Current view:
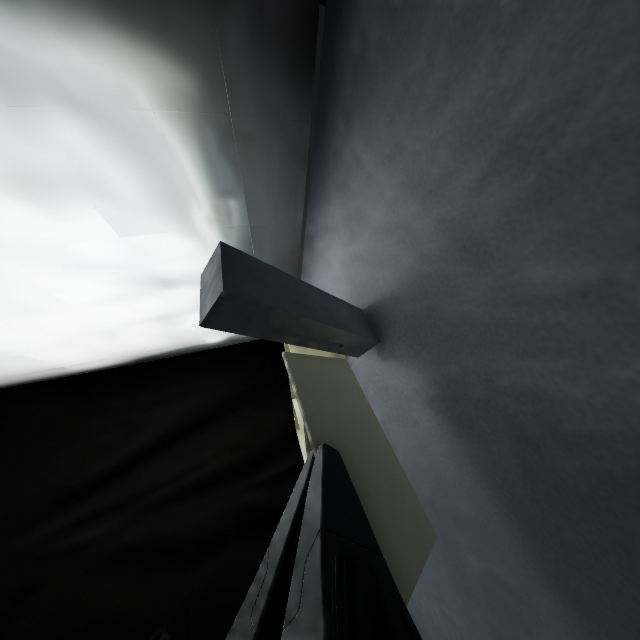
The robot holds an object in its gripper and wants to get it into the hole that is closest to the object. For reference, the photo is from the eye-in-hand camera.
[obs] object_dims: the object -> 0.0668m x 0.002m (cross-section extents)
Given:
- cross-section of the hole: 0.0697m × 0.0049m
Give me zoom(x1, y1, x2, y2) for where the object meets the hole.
zoom(180, 270, 550, 640)
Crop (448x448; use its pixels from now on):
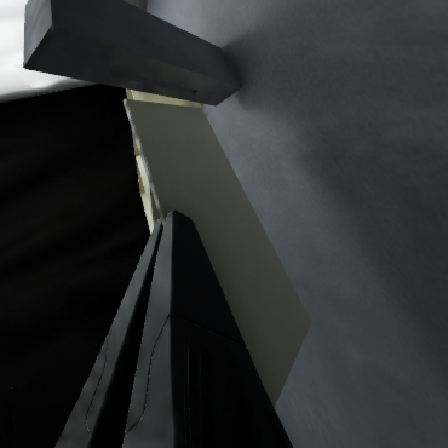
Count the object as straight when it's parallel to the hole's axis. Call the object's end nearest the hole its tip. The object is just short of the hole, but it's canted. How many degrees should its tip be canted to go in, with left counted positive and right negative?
-4°
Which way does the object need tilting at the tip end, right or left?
Right
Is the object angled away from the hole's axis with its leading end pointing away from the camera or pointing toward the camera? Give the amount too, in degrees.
toward, 1°
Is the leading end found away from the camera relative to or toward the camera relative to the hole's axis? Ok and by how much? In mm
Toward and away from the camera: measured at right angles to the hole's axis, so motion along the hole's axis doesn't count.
away, 6 mm
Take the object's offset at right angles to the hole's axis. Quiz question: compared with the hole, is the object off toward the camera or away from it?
Away from it
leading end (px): (168, 104)
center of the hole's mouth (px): (160, 84)
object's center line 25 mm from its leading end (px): (185, 144)
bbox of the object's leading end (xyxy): [123, 98, 201, 109]
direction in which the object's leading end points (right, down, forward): [-0.37, -0.75, 0.55]
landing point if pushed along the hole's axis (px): (162, 88)
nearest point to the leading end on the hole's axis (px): (166, 100)
